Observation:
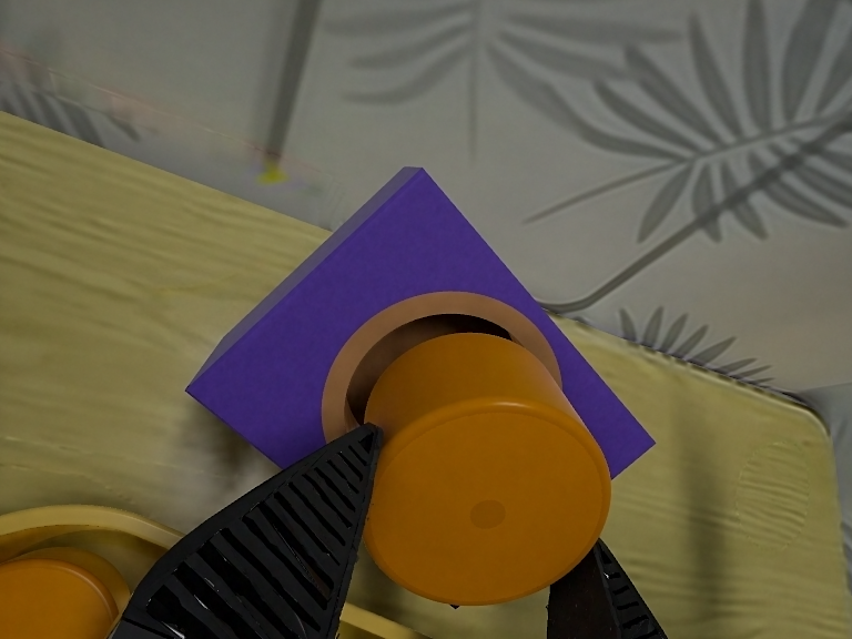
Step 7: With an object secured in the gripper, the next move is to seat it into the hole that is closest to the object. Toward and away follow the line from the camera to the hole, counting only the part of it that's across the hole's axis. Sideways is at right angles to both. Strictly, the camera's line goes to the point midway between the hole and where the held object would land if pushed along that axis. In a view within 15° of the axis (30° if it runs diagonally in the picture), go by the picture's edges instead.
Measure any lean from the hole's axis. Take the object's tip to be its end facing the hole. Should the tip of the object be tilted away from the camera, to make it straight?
Yes

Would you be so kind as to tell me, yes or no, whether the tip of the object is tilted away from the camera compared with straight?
No

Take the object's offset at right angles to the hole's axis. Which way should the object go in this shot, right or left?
It should go left.

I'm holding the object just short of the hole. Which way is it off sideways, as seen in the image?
Right.

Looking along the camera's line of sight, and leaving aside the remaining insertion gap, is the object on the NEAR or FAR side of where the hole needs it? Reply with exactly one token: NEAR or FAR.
FAR

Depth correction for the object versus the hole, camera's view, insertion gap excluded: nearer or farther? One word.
nearer

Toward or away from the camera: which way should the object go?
Toward the camera

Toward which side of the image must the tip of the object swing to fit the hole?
Left
